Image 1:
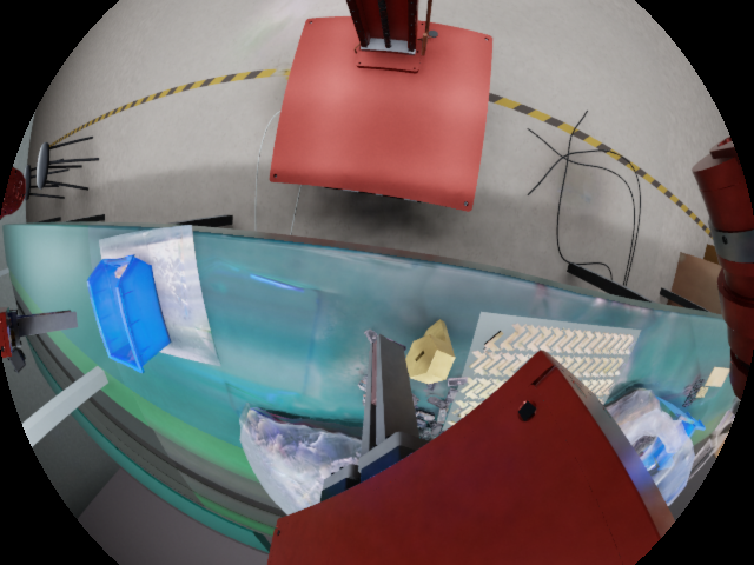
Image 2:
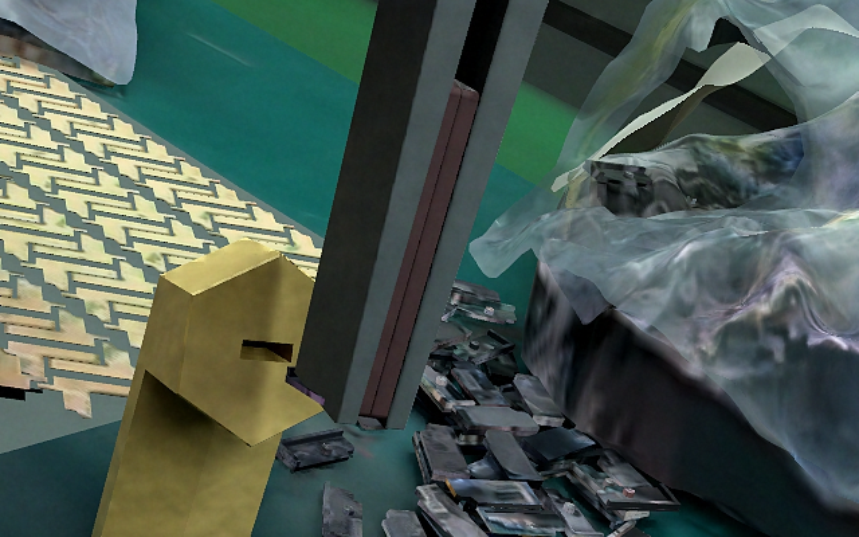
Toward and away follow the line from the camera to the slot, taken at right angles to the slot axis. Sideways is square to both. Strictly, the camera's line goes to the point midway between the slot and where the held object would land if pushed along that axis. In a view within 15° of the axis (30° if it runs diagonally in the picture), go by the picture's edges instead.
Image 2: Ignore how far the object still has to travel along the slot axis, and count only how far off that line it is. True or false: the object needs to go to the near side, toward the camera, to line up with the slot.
True
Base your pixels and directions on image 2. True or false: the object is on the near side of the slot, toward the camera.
False
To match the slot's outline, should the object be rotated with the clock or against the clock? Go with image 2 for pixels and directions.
with
